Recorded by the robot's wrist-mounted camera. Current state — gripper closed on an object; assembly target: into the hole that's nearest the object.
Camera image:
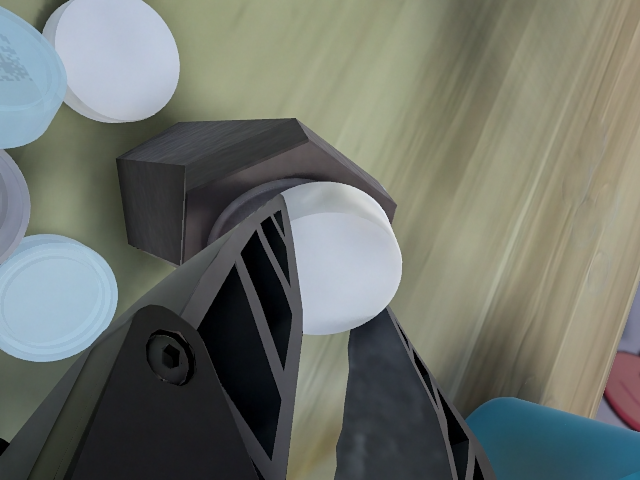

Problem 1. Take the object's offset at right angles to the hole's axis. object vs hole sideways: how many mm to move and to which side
7.1 mm, left
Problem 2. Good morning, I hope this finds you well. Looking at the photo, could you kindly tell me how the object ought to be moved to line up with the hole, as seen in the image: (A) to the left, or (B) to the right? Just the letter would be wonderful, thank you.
A
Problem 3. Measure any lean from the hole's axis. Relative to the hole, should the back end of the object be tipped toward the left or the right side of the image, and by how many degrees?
Toward the right side, 7.9 degrees
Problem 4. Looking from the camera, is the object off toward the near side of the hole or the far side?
Near side
